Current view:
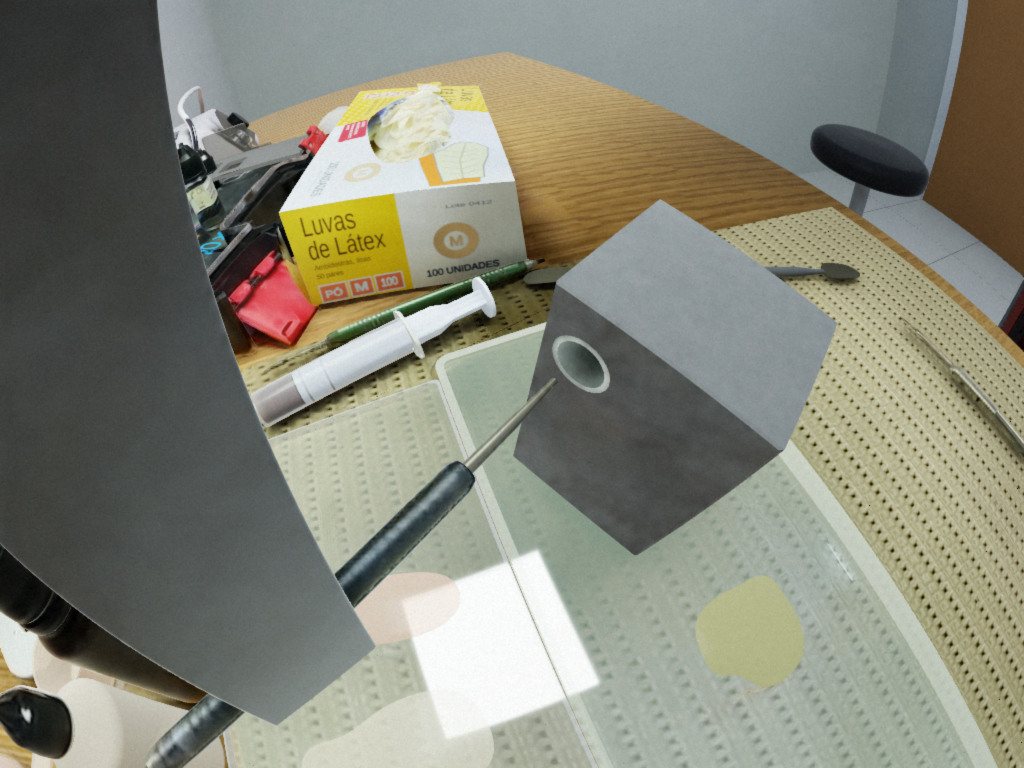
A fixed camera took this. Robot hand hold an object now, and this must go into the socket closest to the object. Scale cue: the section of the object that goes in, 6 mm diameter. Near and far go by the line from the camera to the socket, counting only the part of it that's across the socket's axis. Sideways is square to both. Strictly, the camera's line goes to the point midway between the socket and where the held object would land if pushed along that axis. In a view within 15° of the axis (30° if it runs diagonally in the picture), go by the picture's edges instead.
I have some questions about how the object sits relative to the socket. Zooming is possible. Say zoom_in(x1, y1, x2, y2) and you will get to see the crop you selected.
zoom_in(460, 290, 650, 480)
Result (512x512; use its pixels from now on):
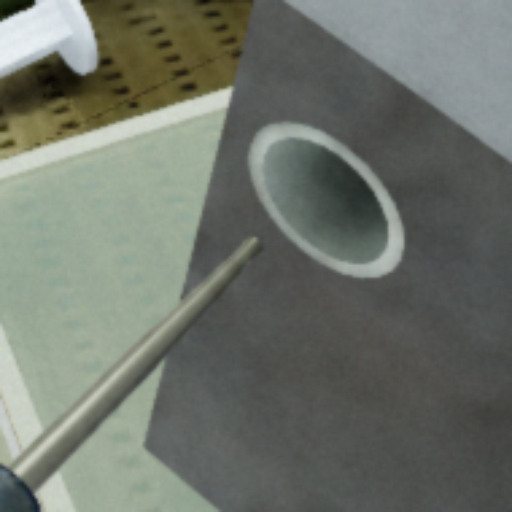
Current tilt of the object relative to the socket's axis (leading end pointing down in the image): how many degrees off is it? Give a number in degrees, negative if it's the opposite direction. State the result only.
-1
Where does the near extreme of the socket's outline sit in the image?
(357, 169)
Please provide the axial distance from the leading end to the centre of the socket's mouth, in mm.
3
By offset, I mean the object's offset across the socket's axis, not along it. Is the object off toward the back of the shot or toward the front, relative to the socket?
Toward the back
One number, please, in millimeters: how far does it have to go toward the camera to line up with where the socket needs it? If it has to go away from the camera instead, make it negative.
+4 mm
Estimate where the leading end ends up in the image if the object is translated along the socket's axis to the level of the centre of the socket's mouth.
(285, 213)
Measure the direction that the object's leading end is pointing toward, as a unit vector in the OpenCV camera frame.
[0.65, -0.62, 0.44]
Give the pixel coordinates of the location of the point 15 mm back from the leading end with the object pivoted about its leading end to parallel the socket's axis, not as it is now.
(116, 380)
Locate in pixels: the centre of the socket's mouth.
(324, 202)
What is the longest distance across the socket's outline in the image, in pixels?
157
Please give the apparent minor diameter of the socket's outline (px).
86
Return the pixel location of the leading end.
(260, 238)
